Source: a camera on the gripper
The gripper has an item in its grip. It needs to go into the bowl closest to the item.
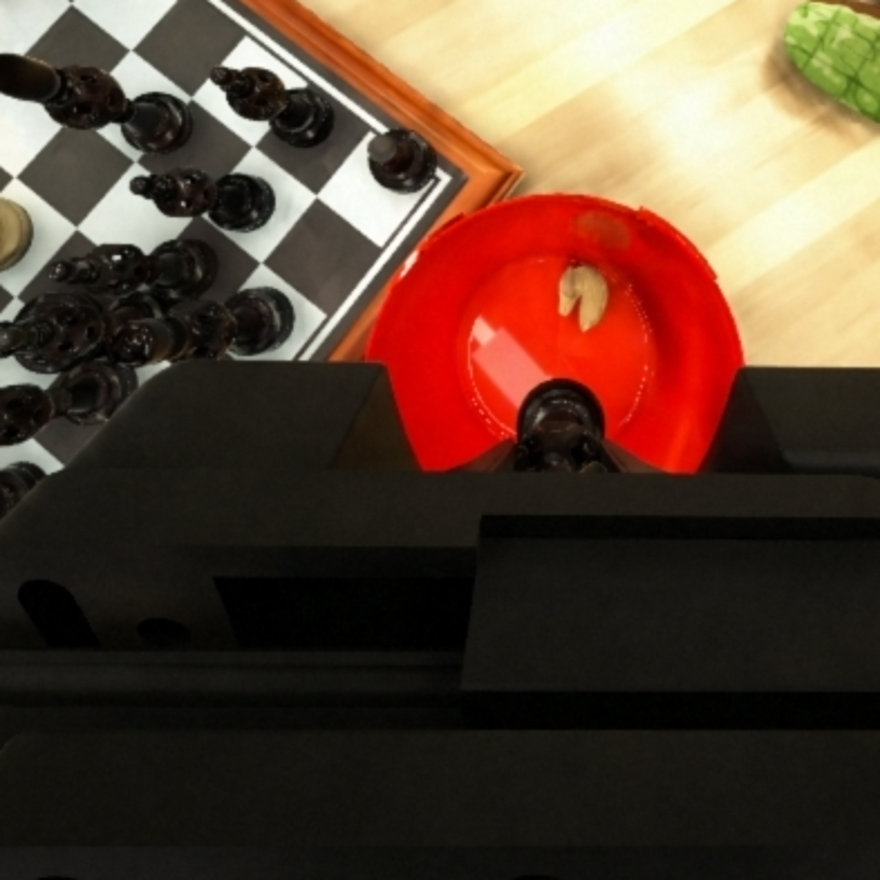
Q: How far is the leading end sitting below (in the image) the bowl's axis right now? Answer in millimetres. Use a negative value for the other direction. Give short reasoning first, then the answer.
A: Leading end at (560, 424), bowl at (556, 384)
Gap along the axis ≈ 3.4 mm
Pushed straight in, it lands at (560, 421)
Its miss has a component of 37.2 px toward the bottom of the picture
Scale that way ≈ 2.97 px/mm
Offset = 37.2 / 2.97 = 12.5 mm
So: +12.5

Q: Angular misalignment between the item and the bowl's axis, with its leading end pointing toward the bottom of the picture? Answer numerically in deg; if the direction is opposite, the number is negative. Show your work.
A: Leading end at (560, 424)
30 mm back along its center line: (561, 453)
If it were straight, that would be at (561, 454)
The difference has a component of 1.4 px toward the top of the picture
At about 3.65 px/mm, that's 1.4 / 3.65 = 0.4 mm
Its back end leans asin(0.4 / 30) = 1° that way, so its leading end points toward the bottom of the picture
So: +1
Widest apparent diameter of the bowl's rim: 396 px
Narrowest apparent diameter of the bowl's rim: 375 px
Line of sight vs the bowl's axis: 12°
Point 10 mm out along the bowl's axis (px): (556, 391)
